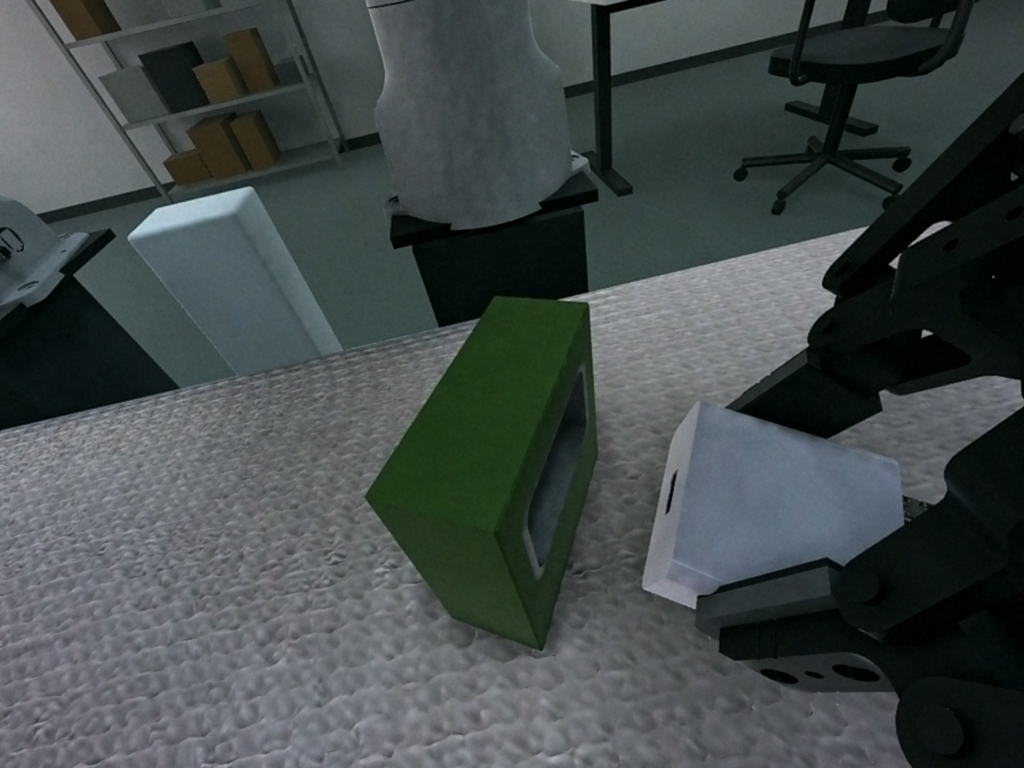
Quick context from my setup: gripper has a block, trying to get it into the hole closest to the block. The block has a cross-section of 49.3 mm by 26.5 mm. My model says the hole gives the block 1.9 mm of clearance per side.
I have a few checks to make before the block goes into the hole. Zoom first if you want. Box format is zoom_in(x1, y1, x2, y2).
zoom_in(360, 200, 870, 710)
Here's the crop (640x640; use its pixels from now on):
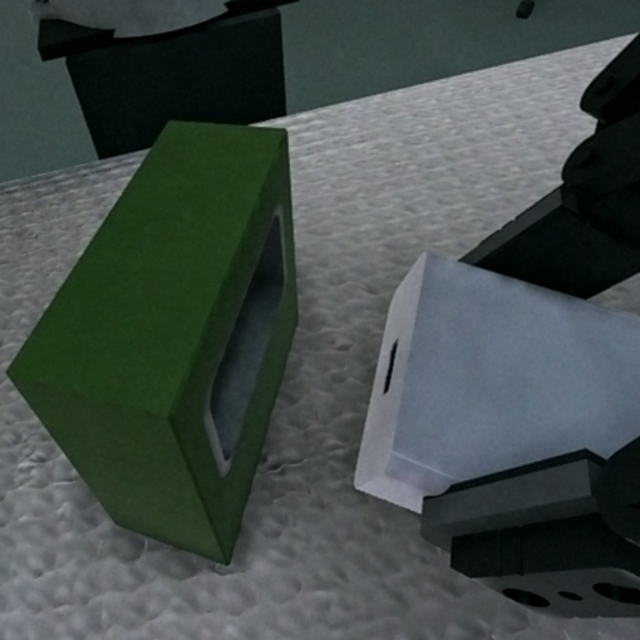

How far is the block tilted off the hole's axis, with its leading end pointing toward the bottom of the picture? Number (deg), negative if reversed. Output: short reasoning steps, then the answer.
Leading end at (390, 366)
30 mm back along its center line: (535, 416)
If it were straight, that would be at (549, 399)
The difference has a component of 20.2 px toward the bottom of the picture
At about 5.05 px/mm, that's 20.2 / 5.05 = 4.0 mm
Its tail end leans asin(4.0 / 30) = 8° that way, so its leading end points toward the top of the picture
Answer: -8

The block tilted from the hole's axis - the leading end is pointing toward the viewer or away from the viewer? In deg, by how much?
toward, 12°

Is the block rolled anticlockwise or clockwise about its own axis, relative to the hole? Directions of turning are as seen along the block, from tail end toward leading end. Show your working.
Across its leading end, its midline runs from (367, 482) to (408, 272)
Matched to the hole, that would run from (374, 476) to (402, 281)
So it's rolled about 10° anticlockwise
Answer: anticlockwise

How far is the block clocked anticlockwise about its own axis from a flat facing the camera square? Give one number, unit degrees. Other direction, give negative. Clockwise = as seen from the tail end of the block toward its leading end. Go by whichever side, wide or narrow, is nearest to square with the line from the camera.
-23

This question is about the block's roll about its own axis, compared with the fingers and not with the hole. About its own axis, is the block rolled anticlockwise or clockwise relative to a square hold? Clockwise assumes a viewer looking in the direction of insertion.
anticlockwise

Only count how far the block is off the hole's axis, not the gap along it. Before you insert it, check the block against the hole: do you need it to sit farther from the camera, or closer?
Closer

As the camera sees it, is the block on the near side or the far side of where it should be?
the far side
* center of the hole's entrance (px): (254, 331)
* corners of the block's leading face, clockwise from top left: (428, 244), (388, 471), (351, 491), (391, 296)
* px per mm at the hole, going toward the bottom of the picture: 4.4
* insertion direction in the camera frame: [-0.92, -0.13, 0.36]
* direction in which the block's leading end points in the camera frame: [-0.94, -0.30, 0.19]
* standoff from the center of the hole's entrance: 30.1 mm
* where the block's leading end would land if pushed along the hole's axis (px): (256, 339)
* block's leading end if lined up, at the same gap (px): (391, 358)
